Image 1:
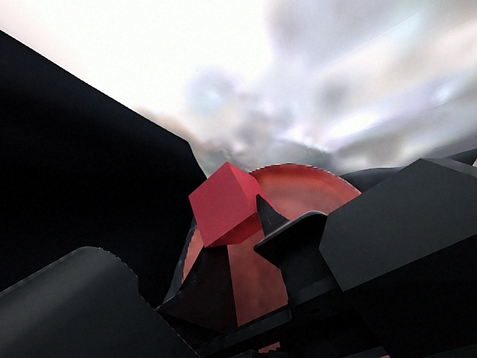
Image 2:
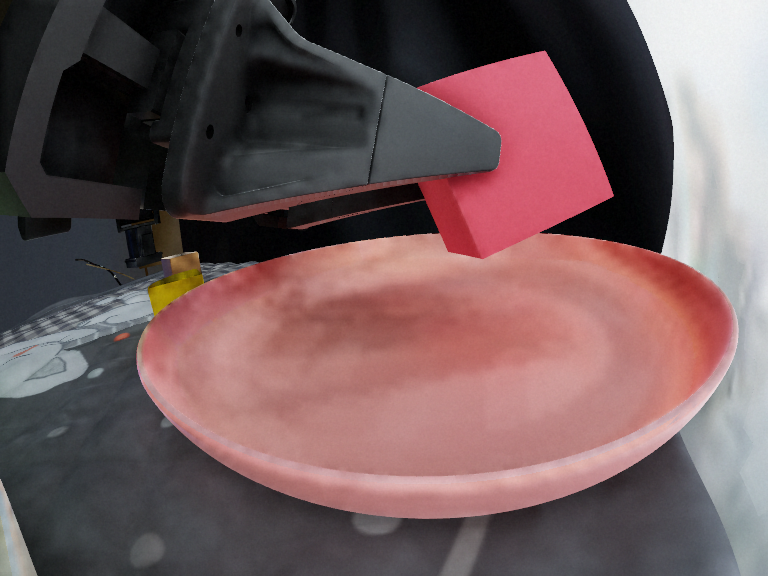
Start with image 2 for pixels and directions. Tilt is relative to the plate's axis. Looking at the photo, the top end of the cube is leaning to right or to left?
left

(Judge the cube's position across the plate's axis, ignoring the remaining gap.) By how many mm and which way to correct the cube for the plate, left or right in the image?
32.7 mm left

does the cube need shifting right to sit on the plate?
no

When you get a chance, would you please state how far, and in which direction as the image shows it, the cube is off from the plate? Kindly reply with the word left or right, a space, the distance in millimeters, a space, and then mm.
right 32.7 mm
